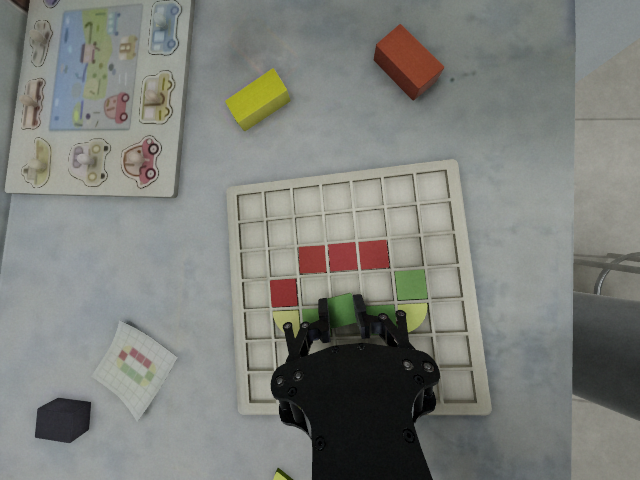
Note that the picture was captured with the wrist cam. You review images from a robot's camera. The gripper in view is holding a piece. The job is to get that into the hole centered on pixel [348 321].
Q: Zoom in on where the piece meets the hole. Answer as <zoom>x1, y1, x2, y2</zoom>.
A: <zoom>290, 240, 390, 340</zoom>
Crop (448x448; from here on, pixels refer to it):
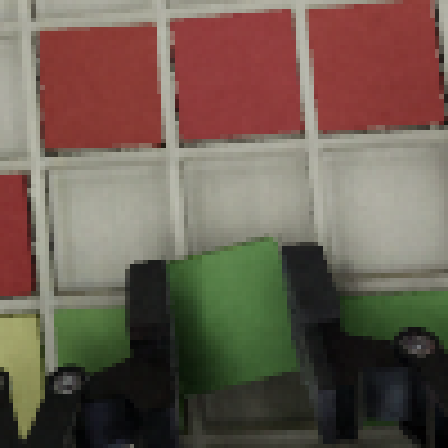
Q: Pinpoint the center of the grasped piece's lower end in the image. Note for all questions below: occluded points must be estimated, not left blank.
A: [228, 312]
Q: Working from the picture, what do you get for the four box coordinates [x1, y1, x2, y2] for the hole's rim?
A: [191, 295, 334, 434]
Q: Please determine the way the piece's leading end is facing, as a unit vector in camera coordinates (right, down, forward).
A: [0.05, 0.10, 0.99]
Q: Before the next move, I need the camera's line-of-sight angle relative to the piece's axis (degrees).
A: 15
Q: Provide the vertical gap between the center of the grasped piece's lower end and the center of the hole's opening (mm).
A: 3
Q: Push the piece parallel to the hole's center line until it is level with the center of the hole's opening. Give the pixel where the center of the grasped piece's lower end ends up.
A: [228, 307]
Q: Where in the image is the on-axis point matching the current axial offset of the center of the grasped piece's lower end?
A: [263, 371]
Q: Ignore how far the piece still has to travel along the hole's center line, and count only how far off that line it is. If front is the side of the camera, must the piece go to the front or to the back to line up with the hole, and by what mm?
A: To the back, 12 mm.
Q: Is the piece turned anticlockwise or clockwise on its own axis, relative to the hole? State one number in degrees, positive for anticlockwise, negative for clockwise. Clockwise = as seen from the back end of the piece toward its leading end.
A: 10
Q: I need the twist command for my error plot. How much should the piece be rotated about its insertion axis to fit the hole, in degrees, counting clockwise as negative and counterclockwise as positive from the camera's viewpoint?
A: -10°
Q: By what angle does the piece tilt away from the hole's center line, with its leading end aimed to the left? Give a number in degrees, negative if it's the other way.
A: 4
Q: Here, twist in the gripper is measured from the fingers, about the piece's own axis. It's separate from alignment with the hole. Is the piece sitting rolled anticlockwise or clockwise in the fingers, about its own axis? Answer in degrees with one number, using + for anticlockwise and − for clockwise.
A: 8
